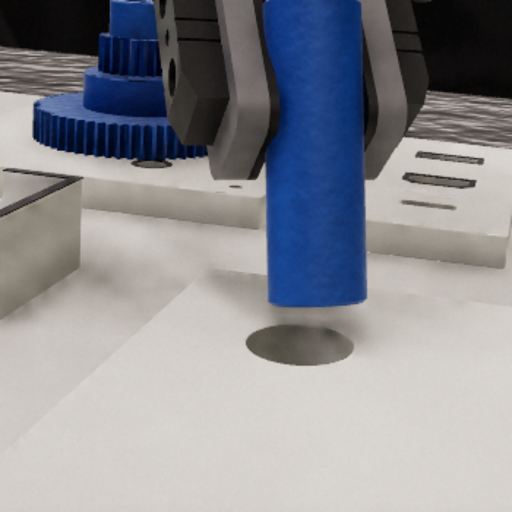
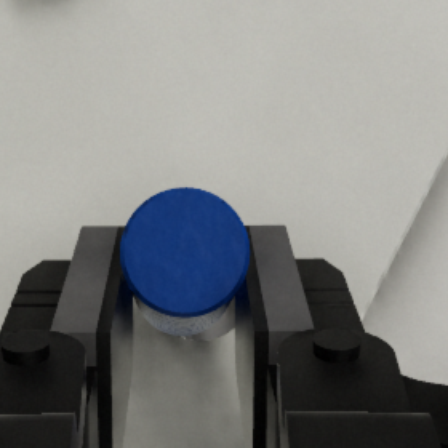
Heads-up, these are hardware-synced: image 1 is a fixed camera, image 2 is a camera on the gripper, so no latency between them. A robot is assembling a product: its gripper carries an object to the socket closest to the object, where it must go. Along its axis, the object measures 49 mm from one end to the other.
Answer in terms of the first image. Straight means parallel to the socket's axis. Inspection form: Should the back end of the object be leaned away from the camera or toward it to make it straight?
The back end should be leaned 15° toward the camera.

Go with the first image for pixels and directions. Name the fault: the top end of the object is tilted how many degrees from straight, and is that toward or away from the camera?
15 degrees away from the camera

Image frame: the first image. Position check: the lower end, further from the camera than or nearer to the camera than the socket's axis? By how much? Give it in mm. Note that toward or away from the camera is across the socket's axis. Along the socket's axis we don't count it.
Further, 2.3 mm

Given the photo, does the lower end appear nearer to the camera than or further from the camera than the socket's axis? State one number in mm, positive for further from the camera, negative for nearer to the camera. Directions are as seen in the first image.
2.3

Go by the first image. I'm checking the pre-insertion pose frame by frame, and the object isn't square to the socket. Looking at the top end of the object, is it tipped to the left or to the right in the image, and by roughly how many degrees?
To the left, about 5°
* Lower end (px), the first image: (317,303)
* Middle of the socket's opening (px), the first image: (300,343)
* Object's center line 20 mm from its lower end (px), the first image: (315,178)
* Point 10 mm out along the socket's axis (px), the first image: (304,283)
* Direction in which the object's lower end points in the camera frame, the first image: [0.02, 1.00, -0.05]
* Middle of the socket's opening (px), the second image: (199,290)
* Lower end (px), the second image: (182,286)
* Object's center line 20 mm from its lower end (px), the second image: (183,274)
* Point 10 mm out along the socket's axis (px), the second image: (200,268)
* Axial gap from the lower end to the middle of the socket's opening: 6.0 mm
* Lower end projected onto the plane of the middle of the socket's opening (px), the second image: (182,299)
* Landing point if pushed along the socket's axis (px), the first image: (315,338)

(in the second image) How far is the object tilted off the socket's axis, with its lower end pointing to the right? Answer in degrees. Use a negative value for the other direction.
-1

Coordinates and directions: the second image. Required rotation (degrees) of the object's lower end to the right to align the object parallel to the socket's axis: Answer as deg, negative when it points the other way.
1
